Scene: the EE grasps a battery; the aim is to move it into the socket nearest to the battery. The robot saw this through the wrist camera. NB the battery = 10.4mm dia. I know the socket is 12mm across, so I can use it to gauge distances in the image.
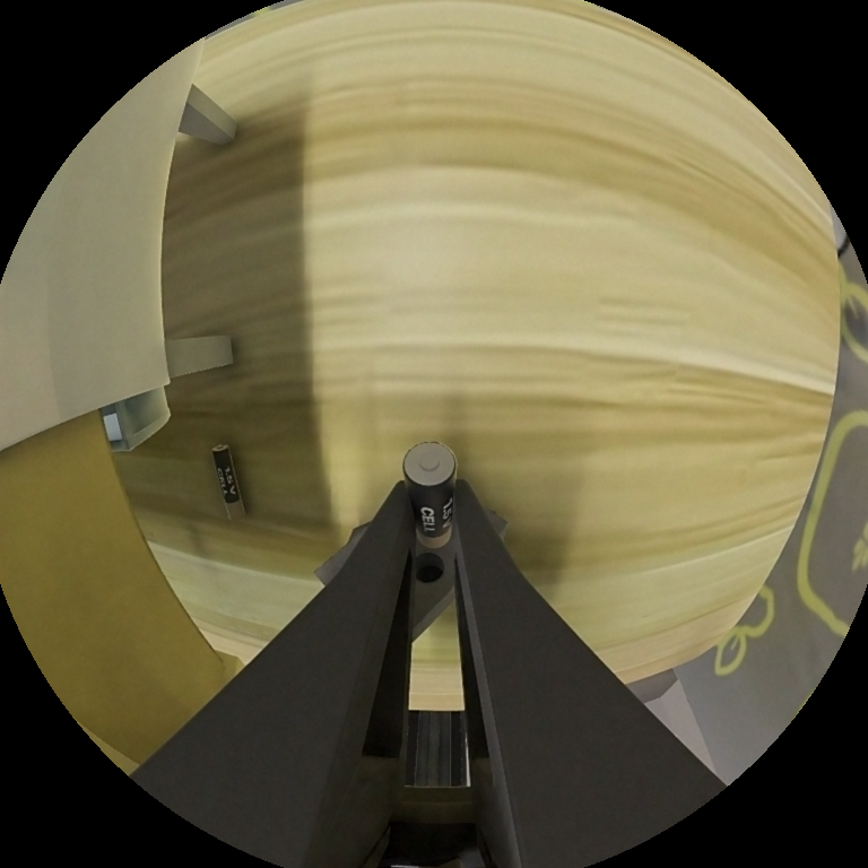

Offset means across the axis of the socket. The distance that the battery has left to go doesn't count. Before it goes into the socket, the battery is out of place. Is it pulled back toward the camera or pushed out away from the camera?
Pushed out
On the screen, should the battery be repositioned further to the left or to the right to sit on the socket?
It should be repositioned further to the left.
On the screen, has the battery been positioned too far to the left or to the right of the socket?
It has been positioned too far to the right.
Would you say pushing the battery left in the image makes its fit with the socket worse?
No
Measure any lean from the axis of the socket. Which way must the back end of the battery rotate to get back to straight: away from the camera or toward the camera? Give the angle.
Away from the camera, 11°
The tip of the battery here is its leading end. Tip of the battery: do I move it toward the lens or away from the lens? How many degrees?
Toward the lens, 11°
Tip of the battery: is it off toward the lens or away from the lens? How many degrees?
Away from the lens, 11°
